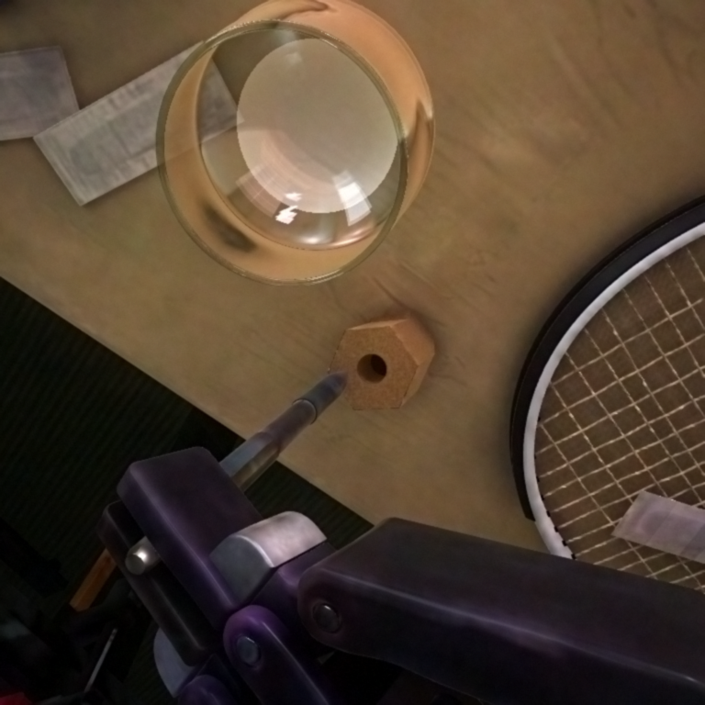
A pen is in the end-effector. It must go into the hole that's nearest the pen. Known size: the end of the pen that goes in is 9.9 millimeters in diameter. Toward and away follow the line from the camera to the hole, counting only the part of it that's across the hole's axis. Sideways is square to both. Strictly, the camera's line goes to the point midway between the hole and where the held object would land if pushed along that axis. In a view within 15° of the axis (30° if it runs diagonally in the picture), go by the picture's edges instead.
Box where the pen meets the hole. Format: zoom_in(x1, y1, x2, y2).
zoom_in(290, 320, 400, 430)
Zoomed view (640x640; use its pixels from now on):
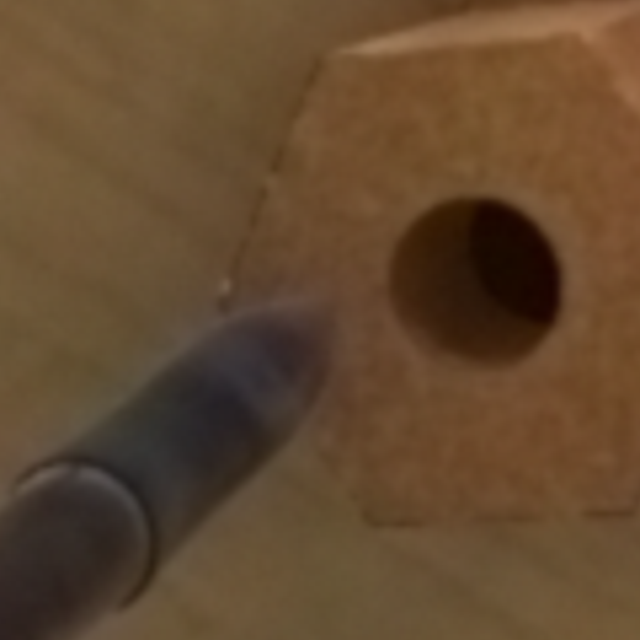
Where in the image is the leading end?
(328, 310)
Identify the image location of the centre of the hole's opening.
(474, 285)
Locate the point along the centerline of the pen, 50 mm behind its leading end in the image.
(80, 535)
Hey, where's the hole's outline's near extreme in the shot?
(550, 243)
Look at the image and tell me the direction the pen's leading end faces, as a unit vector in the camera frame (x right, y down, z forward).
[0.28, -0.23, 0.93]
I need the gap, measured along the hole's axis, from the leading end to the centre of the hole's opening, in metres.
0.0158 m
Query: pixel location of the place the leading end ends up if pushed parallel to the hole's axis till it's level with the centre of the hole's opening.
(392, 276)
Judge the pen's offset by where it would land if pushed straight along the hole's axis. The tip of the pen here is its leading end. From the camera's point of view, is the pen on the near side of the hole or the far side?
The far side.
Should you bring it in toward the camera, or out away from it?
In toward the camera
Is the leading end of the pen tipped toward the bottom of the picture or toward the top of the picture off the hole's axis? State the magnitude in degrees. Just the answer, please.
Up, 5 deg
